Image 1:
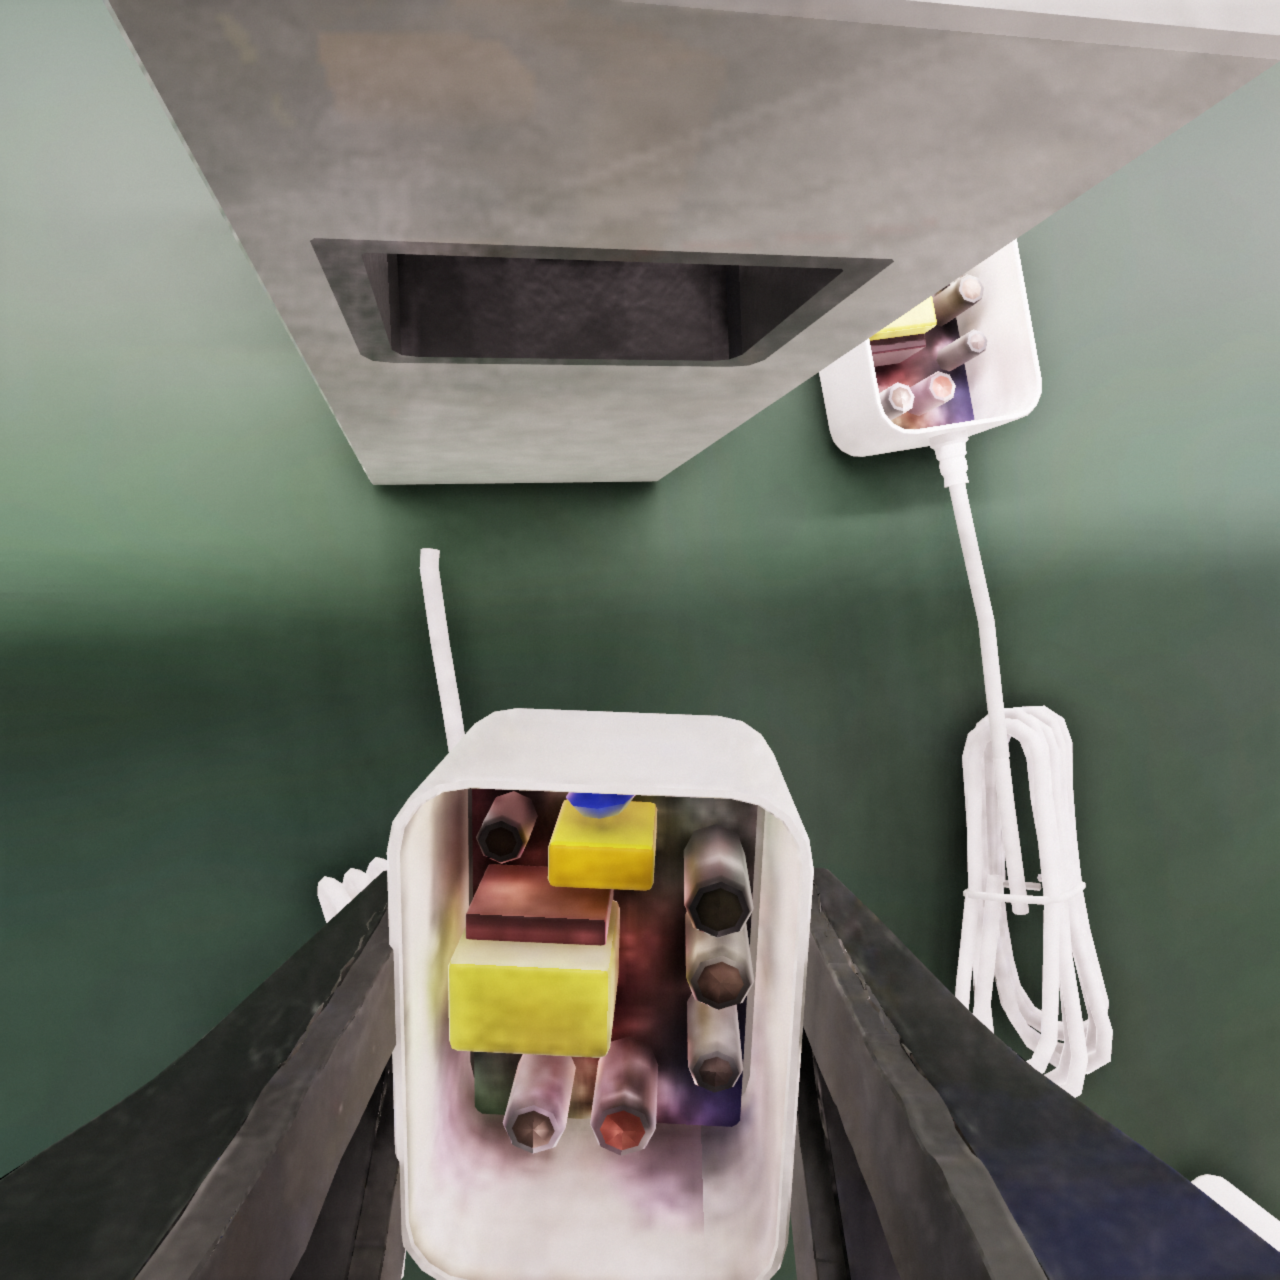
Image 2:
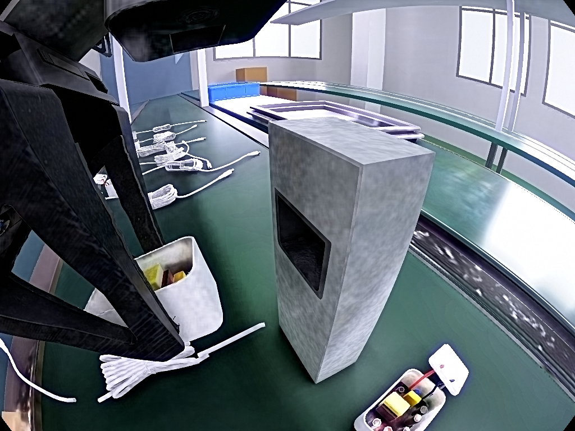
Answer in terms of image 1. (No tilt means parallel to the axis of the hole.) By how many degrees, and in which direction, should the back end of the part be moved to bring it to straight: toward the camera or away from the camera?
10°, toward the camera
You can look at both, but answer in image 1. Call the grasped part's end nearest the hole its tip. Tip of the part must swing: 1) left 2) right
1
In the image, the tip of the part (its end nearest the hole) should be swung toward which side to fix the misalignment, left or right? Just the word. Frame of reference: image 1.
left
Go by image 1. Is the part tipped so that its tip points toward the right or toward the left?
Its tip points toward the right.
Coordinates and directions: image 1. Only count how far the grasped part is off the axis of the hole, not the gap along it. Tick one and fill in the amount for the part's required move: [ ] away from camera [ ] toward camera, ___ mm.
Toward camera, 1.9 mm
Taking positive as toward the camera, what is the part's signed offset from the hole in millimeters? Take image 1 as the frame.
-1.9 mm
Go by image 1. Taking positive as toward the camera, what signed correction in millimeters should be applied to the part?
+1.9 mm
